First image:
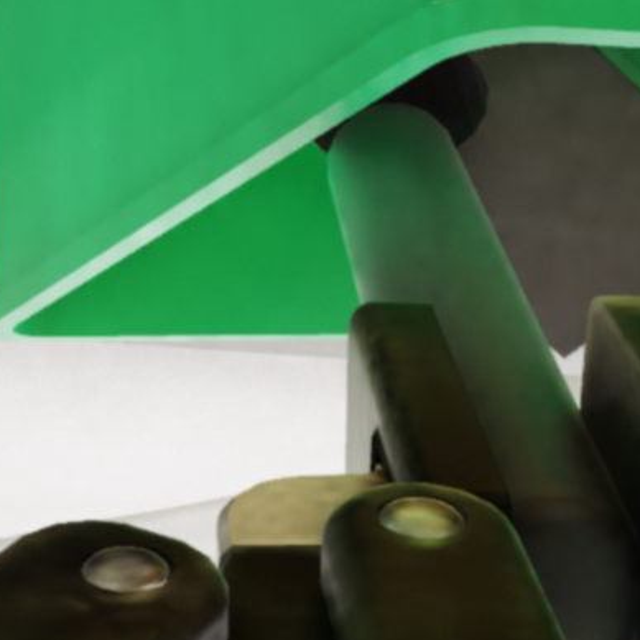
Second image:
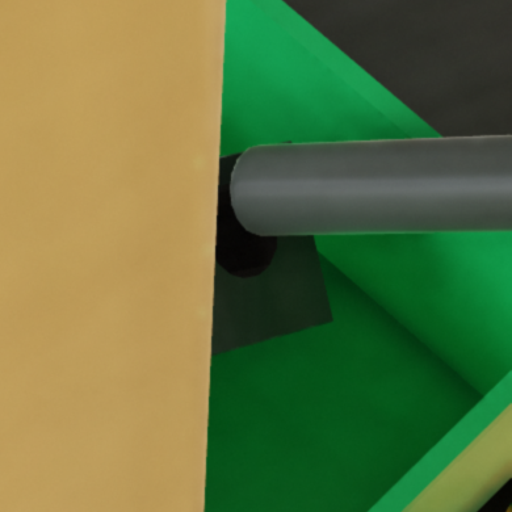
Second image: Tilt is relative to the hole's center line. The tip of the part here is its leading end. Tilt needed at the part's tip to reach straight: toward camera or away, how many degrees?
Away, 10°
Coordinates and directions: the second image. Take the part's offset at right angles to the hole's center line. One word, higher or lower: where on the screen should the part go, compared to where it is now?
lower
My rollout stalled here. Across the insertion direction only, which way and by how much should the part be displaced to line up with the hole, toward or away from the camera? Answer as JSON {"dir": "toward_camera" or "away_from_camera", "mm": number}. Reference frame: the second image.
{"dir": "away_from_camera", "mm": 1}
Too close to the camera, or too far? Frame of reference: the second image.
Too close.
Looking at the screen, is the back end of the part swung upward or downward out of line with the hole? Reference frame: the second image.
downward
